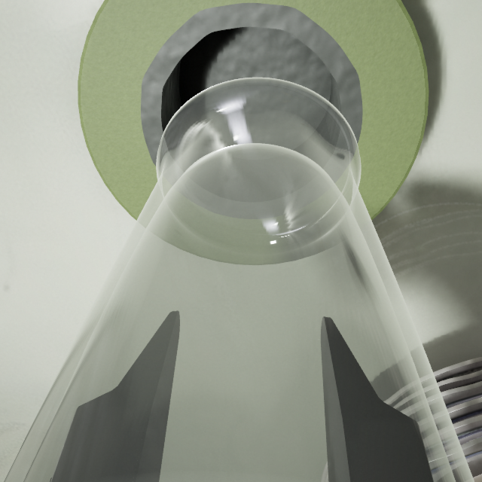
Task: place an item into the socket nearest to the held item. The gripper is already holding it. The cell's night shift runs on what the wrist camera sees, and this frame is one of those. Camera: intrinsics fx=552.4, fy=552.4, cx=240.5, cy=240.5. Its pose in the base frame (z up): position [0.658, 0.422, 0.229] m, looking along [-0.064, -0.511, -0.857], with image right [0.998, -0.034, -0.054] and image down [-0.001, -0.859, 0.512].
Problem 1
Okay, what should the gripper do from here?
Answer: Swing the item's rear end 11.8° nearer to the camera, pivoting on its leading end. Shift the item 3.7 mm to the left and 2.7 mm nearer to the camera. Then push it straight in.

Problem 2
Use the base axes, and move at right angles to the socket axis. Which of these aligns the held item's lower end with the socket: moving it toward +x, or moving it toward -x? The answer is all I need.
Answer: -x

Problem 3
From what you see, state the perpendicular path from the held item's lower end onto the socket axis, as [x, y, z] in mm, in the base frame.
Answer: [-3.4, 3.1, 0.0]

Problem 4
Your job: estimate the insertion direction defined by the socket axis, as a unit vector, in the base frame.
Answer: [0.00, 0.00, -1.00]

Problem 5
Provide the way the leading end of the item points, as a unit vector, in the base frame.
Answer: [0.00, 0.20, -0.98]

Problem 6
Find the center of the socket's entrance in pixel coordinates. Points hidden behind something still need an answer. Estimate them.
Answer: [250, 120]

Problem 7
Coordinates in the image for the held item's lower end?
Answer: [258, 166]

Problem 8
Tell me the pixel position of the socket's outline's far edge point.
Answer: [242, 202]

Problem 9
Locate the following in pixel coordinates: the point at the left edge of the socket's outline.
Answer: [159, 112]

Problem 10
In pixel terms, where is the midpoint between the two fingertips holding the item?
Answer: [250, 315]

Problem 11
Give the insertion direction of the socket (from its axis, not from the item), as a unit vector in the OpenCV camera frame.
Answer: [0.05, -0.51, 0.86]

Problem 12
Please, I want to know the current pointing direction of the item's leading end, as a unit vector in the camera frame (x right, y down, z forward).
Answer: [0.05, -0.68, 0.73]

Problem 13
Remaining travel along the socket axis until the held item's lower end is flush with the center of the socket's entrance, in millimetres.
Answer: 31.0 mm

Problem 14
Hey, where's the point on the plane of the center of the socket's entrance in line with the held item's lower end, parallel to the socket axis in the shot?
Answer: [260, 129]

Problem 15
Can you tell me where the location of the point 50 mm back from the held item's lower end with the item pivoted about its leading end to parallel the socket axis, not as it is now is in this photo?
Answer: [251, 261]

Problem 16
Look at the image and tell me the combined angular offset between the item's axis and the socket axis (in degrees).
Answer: 11.8°
